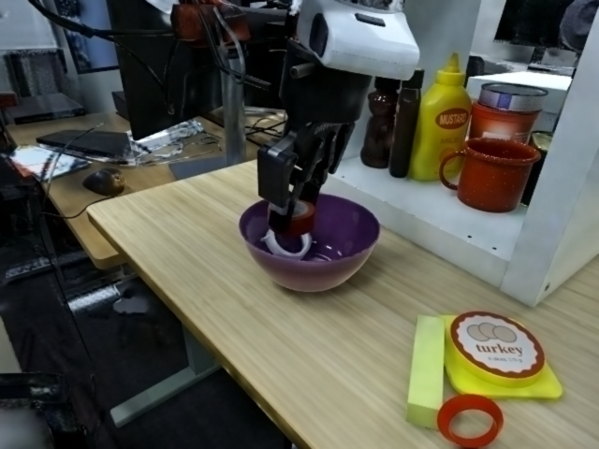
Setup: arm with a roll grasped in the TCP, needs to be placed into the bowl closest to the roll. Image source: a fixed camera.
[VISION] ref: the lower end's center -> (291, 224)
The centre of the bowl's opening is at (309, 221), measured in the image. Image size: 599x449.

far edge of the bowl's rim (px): (309, 192)
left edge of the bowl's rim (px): (240, 219)
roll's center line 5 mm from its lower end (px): (291, 220)
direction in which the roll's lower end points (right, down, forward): [-0.01, 0.87, 0.50]
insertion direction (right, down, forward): [-0.03, 0.87, 0.49]
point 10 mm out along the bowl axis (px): (309, 213)
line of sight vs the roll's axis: 59.9 degrees
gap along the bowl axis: 1.7 mm
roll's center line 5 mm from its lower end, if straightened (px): (291, 220)
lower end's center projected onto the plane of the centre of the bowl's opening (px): (291, 225)

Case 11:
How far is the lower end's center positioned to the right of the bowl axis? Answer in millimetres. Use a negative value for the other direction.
-19.4

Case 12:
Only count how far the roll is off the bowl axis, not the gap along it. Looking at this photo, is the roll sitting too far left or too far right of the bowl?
It's sitting too far left.

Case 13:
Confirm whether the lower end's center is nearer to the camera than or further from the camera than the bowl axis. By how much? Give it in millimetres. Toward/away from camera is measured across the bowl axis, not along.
Hard to tell from this view: somewhere between 18.0 mm nearer and 7.0 mm nearer. I'd look again from closer, or from another side.
